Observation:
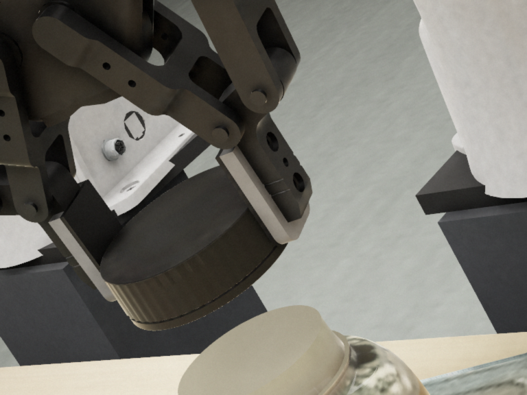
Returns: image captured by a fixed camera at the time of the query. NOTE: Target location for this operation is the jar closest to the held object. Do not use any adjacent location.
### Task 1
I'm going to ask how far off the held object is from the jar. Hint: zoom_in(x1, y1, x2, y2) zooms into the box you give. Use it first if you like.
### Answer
zoom_in(90, 75, 410, 395)
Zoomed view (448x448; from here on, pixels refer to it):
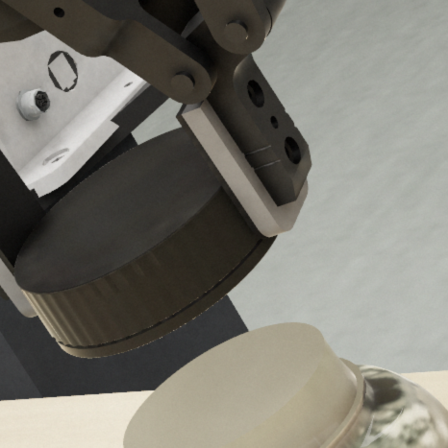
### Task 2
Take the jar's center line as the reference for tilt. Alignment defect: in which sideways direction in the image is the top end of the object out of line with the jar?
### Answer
Left
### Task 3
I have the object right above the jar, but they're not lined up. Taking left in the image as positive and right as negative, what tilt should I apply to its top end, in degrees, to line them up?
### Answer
-3.3°
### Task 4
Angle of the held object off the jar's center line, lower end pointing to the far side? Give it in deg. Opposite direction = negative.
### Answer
3.5
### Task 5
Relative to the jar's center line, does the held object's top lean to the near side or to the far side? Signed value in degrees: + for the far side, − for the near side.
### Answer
-3.5
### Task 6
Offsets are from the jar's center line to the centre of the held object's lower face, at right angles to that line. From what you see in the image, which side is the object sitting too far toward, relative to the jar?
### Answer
The right
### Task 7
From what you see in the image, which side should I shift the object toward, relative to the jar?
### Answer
The left
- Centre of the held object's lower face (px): [170, 267]
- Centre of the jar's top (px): [222, 391]
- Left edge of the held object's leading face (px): [58, 343]
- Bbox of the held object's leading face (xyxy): [57, 182, 286, 358]
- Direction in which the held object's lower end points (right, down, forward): [0.51, 0.77, 0.37]
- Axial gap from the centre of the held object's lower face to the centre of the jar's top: 33.6 mm
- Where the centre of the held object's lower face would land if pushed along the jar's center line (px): [238, 380]
